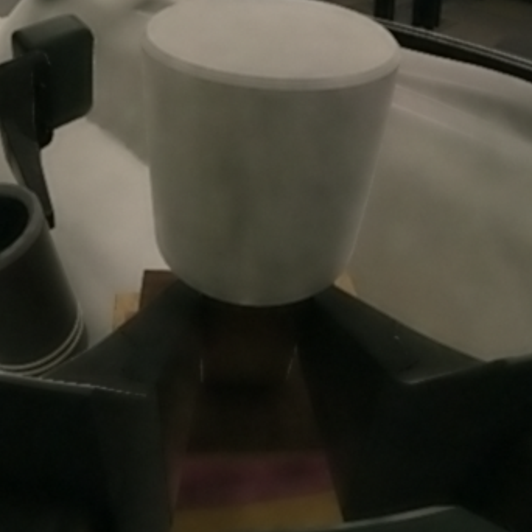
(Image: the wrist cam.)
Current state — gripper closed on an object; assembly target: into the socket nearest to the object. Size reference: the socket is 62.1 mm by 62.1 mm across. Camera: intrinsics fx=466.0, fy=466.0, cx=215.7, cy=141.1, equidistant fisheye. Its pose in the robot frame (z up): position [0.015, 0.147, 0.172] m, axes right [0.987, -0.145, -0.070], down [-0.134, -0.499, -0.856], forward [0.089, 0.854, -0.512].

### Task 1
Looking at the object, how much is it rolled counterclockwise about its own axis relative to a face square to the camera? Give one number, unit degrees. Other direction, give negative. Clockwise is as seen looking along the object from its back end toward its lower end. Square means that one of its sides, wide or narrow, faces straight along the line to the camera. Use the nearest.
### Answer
+8
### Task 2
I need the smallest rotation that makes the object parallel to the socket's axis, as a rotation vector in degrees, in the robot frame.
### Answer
[-3, -5, 0]
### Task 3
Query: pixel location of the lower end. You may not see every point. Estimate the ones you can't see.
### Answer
x=241, y=364
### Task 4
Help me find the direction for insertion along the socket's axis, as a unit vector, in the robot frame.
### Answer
[0.00, 0.00, -1.00]
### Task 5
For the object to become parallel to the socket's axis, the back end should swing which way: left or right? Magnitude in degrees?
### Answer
Left, 5°
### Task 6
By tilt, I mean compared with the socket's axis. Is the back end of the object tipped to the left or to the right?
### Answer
right
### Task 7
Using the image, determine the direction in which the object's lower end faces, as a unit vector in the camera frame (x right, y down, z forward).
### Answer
[-0.02, 0.84, 0.54]
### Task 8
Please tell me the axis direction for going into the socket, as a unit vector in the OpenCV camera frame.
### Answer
[0.07, 0.86, 0.51]
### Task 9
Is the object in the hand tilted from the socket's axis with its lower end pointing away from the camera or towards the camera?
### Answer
Away
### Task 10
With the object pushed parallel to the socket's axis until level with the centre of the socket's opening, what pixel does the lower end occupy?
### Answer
x=242, y=393
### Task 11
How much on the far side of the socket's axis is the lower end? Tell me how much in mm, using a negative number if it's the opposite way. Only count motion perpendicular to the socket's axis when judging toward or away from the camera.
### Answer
-0.7
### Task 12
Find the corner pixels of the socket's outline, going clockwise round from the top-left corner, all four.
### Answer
x=143, y=325, x=314, y=305, x=360, y=461, x=141, y=490
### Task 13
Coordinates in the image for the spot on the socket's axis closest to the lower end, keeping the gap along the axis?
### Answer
x=237, y=362
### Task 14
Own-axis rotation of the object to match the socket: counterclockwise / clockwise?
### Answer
Counterclockwise
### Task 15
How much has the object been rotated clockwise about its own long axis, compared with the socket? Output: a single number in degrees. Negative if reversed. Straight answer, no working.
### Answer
+5
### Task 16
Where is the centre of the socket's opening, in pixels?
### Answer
x=239, y=391
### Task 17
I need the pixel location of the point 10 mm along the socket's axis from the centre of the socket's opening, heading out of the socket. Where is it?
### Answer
x=238, y=376
